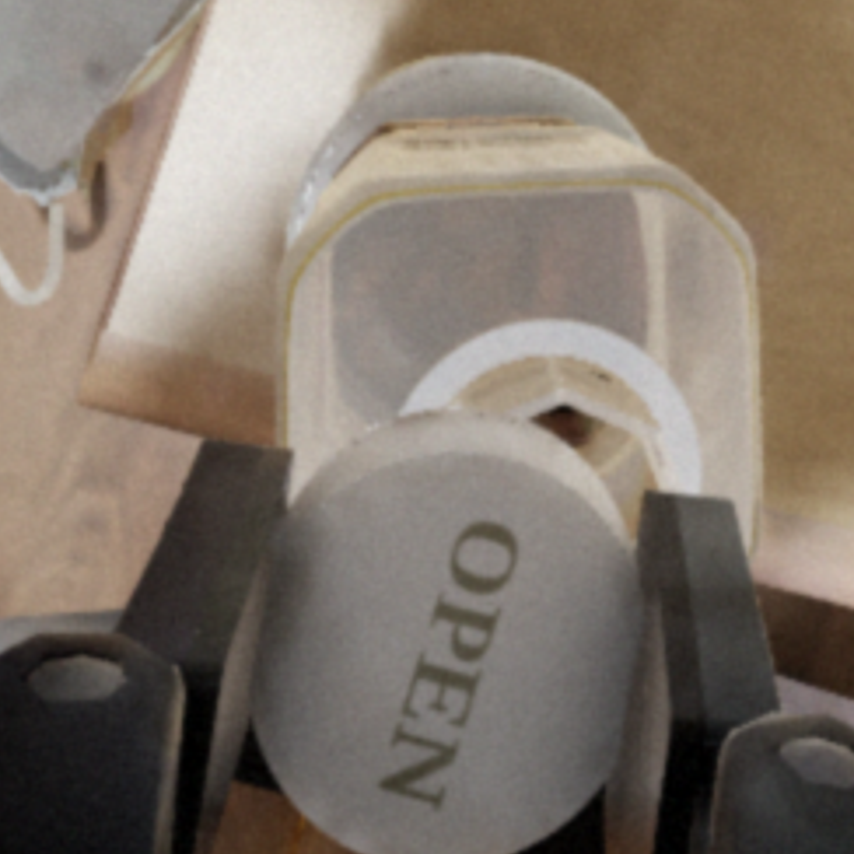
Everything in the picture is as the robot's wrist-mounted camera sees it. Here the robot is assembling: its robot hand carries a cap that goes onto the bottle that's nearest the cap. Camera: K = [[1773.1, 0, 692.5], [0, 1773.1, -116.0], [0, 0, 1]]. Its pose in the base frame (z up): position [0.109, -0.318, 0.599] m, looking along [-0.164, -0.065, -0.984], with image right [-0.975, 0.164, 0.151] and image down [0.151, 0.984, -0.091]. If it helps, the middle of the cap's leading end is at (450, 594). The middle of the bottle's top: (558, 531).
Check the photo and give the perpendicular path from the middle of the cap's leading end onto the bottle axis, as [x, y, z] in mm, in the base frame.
[-10.2, -0.1, 0.0]
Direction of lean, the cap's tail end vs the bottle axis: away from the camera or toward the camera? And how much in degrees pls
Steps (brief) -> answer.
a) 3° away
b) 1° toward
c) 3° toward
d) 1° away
If it were straight, the cap would be seen about 16° from end-on
It's seen about 13° from end-on
Its tail end leans 16 - 13 = 3° toward the camera, so its leading end points away from the camera
Answer: c
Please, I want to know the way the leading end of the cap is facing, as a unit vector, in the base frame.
[-0.01, 0.06, -1.00]
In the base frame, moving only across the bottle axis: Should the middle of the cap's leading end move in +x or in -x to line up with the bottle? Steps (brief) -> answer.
Move right ≈ 10.2 mm, along [-1.00, -0.01, 0.00]
Move away from the camera ≈ 0.0 mm, along [-0.01, 1.00, 0.00]
x: 10.2 × -1.0 + 0.0 × -0.01 = -10.2 mm
Answer: -x
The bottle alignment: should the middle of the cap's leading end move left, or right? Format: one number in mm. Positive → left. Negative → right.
-10.2
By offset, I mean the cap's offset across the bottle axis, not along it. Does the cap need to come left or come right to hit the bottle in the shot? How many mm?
Right, 10.2 mm
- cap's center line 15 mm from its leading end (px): (449, 642)
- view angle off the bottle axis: 15°
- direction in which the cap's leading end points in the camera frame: [-0.13, 0.15, 0.98]
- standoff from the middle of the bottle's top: 11.5 mm
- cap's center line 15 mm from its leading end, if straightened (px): (453, 654)
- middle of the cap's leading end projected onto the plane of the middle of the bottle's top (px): (448, 556)
